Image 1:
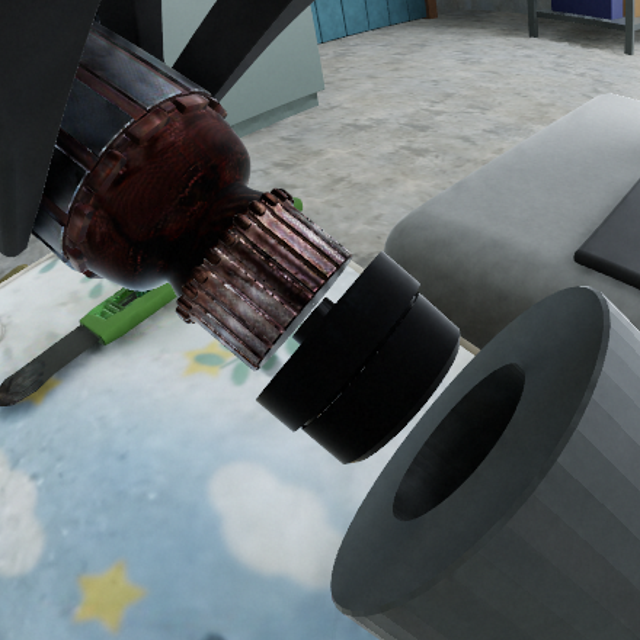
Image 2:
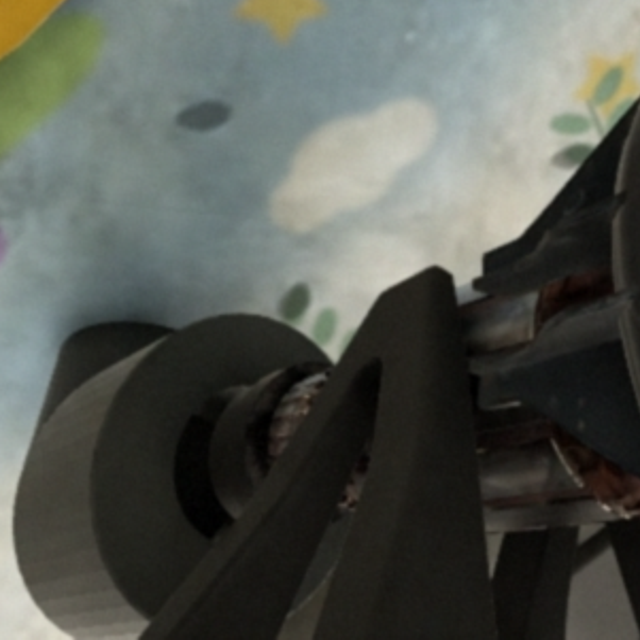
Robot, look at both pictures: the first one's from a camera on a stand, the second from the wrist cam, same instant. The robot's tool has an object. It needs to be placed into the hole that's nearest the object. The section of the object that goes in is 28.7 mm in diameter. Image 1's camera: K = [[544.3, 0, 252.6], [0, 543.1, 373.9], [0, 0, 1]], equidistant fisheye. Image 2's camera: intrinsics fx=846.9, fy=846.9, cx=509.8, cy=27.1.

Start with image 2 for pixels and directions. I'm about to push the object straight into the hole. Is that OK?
Not yet. Swing the object's back end 2 deg toward the top of the picture, pivoting on its leading end. Then push it straight in.
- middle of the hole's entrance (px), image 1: (456,440)
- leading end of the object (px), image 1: (405,400)
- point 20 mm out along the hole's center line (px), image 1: (354,357)
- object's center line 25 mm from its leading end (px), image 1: (277,290)
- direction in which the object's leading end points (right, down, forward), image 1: [0.76, 0.65, -0.05]
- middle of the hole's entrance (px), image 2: (243,461)
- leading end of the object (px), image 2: (267,452)
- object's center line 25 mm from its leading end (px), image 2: (337,436)
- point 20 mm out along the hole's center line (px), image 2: (294,445)
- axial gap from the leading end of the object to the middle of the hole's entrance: 10.1 mm
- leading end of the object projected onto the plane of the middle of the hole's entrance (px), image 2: (243,460)
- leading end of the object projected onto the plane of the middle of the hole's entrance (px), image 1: (455,441)
